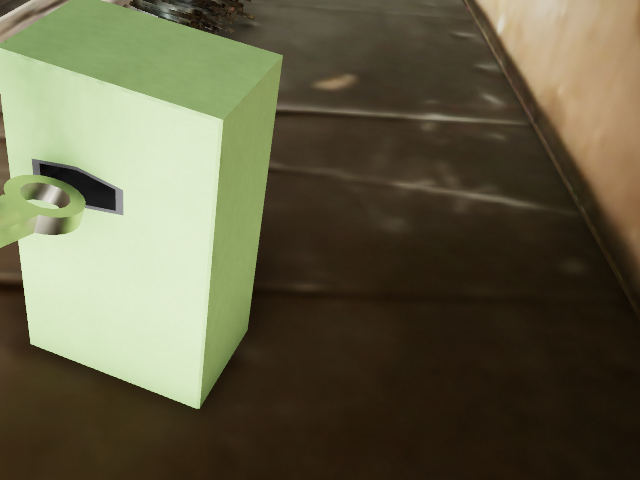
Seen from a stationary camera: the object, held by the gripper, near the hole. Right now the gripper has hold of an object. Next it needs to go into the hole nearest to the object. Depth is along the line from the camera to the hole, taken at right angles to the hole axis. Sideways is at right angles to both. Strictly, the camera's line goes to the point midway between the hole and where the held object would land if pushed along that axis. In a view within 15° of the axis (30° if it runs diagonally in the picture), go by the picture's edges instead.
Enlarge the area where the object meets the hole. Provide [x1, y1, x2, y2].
[0, 120, 170, 290]
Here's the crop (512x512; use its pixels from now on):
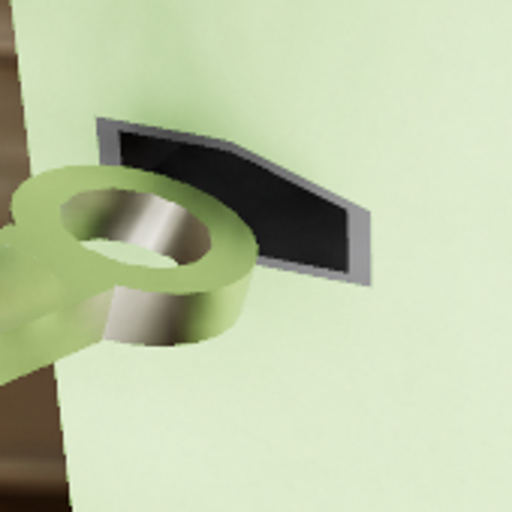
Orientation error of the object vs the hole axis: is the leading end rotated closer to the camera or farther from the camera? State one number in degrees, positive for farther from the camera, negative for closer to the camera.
+9
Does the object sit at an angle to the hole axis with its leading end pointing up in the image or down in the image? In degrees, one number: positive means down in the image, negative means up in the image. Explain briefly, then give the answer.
Leading end at [207, 223]
10 mm back along its center line: [114, 259]
If it were straight, that would be at [127, 297]
The difference has a component of 36.4 px up in the image
At about 14.73 px/mm, that's 36.4 / 14.73 = 2.5 mm
Its tail end leans asin(2.5 / 10) = 14° that way, so its leading end points down in the image
Final answer: +14
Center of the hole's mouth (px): [233, 202]
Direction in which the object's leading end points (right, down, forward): [0.38, -0.31, 0.87]
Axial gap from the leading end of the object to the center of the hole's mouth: 3.5 mm
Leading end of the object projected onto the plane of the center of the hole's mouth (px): [234, 198]
